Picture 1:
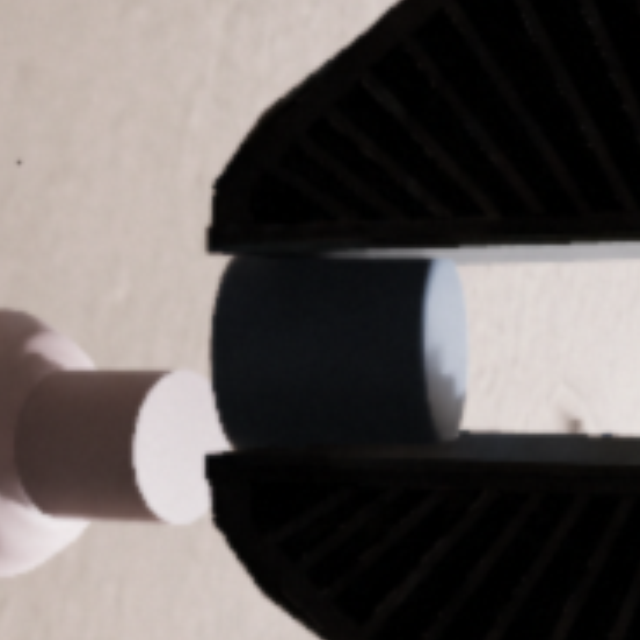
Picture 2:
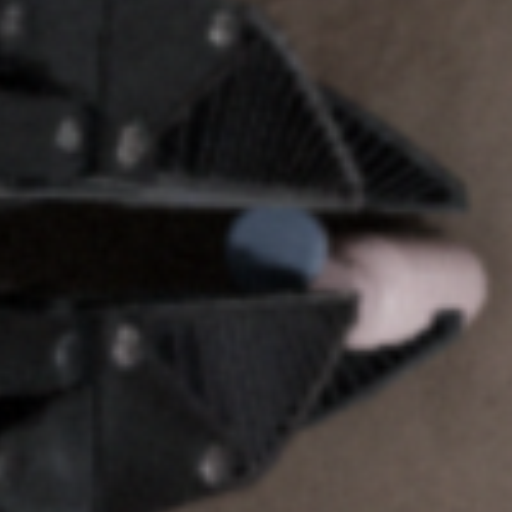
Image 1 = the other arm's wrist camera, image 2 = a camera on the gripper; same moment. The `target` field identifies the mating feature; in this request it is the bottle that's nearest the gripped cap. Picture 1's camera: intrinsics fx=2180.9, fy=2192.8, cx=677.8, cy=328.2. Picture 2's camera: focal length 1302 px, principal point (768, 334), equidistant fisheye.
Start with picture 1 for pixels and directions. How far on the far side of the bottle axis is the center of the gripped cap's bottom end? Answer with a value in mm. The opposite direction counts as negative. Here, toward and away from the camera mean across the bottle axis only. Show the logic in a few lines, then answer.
Picture 1: leading end at (241, 352), bottle at (183, 447)
Picture 2: leading end at (281, 249), bottle at (323, 293)
Let g be the gap along the axis, d the offset away from picture 1's camera, and s the offset downward in picture 1
s ≈ -6.9 mm
In picture 1 it looks 3.8 mm out along the axis: 0.79 g + 0.61 d + 0.02 s = 3.8
In picture 2 it looks 6.5 mm out along the axis: 0.37 g - 0.92 d + 0.12 s = 6.5
Solving: g = 8.5 mm, d = -4.5 mm
Answer: -4.5
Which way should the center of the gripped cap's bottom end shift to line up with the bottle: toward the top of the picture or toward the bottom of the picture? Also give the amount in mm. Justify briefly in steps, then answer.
Leading end at (241, 352), bottle at (183, 447)
Gap along the axis ≈ 8.4 mm
Pushed straight on, it lands at (146, 352)
Its miss has a component of 94.1 px toward the top of the picture
Scale that way ≈ 13.64 px/mm
Offset = 94.1 / 13.64 = 6.9 mm
Answer: 6.9 mm down
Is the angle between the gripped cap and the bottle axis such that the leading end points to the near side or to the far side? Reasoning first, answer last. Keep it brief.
Leading end at (241, 352)
10 mm back along its center line: (378, 351)
If it were straight, that would be at (360, 352)
The difference has a component of 23.5 px to the far side
At about 7.85 px/mm, that's 23.5 / 7.85 = 3.0 mm
Its back end leans asin(3.0 / 10) = 17° that way, so its leading end points to the near side
Answer: near side
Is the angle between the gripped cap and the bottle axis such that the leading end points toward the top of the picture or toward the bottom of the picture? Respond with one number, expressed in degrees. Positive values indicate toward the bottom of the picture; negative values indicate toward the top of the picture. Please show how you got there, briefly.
Leading end at (241, 352)
10 mm back along its center line: (378, 351)
If it were straight, that would be at (360, 352)
The difference has a component of 1.8 px toward the top of the picture
At about 14.37 px/mm, that's 1.8 / 14.37 = 0.1 mm
Its back end leans asin(0.1 / 10) = 1° that way, so its leading end points toward the bottom of the picture
Answer: 1
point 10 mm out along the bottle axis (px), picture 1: (295, 449)
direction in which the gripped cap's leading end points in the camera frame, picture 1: [-0.99, 0.01, 0.13]
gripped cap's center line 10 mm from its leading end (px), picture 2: (275, 249)
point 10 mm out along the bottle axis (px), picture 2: (301, 294)
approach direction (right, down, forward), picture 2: [0.04, -0.05, 1.00]
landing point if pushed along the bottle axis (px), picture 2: (301, 250)
